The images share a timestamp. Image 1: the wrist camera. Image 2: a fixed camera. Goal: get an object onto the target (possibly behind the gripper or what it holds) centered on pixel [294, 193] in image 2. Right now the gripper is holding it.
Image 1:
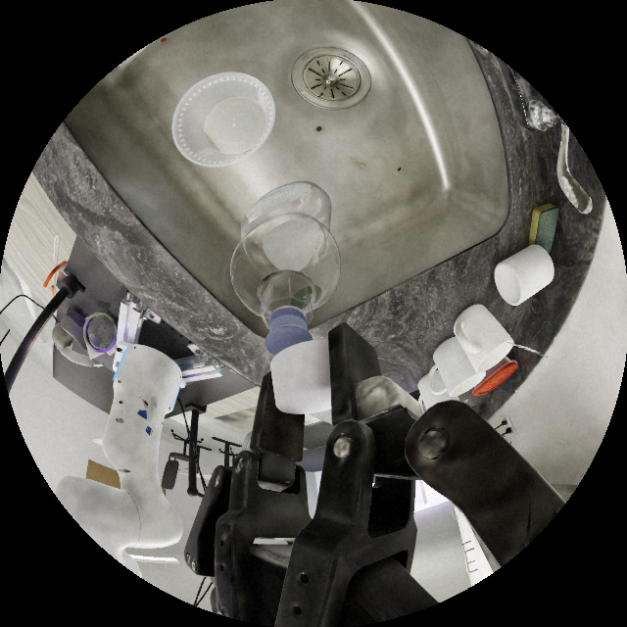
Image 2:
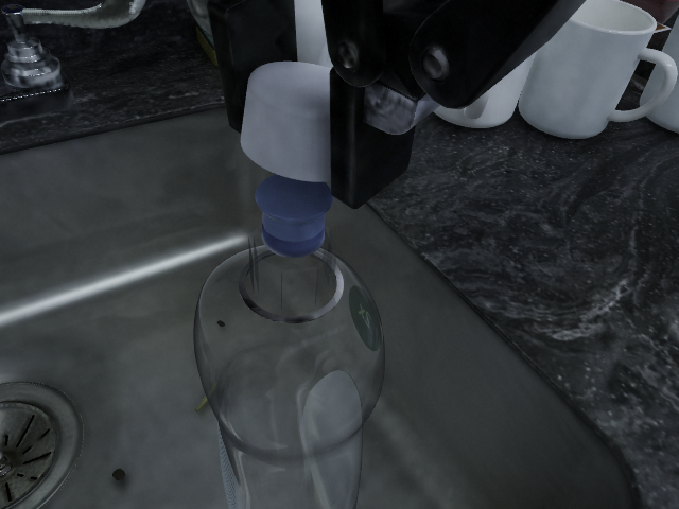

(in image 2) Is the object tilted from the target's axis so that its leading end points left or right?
Left
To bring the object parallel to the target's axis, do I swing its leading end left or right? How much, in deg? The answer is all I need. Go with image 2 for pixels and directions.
7 degrees right
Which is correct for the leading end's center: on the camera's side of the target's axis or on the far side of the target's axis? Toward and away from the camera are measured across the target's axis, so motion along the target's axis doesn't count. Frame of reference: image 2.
Far side
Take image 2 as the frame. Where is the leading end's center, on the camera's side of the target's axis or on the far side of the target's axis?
Far side
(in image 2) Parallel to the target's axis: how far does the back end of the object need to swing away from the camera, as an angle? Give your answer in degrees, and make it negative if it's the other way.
-4
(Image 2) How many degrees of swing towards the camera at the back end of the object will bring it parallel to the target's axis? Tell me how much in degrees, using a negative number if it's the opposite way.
4
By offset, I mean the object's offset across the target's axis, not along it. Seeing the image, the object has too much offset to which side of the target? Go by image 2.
The right
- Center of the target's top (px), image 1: (289, 344)
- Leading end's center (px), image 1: (309, 361)
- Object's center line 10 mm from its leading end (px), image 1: (314, 384)
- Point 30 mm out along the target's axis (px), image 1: (294, 410)
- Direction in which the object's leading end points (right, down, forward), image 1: [-0.19, -0.75, 0.63]
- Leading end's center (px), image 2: (301, 149)
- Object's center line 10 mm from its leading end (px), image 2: (308, 114)
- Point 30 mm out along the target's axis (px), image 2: (298, 87)
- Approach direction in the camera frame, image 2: [-0.08, 0.73, 0.68]
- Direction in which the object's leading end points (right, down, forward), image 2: [-0.21, 0.76, 0.61]
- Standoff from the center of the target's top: 8.8 mm
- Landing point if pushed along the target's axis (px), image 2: (300, 176)
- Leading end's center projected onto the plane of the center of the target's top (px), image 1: (307, 345)
